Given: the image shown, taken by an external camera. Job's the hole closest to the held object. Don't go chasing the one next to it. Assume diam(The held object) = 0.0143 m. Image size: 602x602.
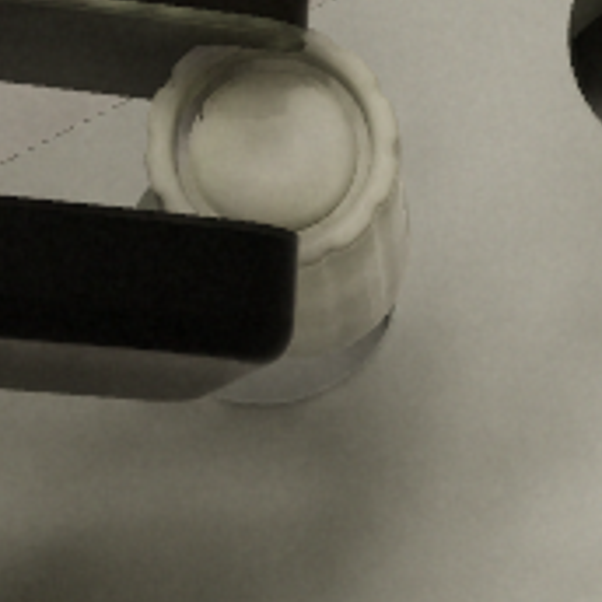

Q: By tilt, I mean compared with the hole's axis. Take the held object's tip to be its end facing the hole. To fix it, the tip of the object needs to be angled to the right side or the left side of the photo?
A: It needs to be angled to the left side.

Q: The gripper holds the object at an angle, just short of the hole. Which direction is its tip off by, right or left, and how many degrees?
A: Right, 3.2 degrees

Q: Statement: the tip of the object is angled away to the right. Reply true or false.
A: true

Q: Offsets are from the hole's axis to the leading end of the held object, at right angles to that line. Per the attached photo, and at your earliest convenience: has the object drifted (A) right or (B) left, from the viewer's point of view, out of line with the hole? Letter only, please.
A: A

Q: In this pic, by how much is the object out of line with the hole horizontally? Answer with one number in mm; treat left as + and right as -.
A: -1.9 mm

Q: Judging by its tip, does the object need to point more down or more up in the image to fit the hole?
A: down

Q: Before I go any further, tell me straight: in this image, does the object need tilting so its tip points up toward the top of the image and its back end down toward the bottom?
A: No

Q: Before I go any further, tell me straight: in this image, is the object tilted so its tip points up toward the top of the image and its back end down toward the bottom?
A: Yes

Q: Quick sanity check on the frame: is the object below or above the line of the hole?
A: Below

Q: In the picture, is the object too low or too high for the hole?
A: It's too low in the picture.
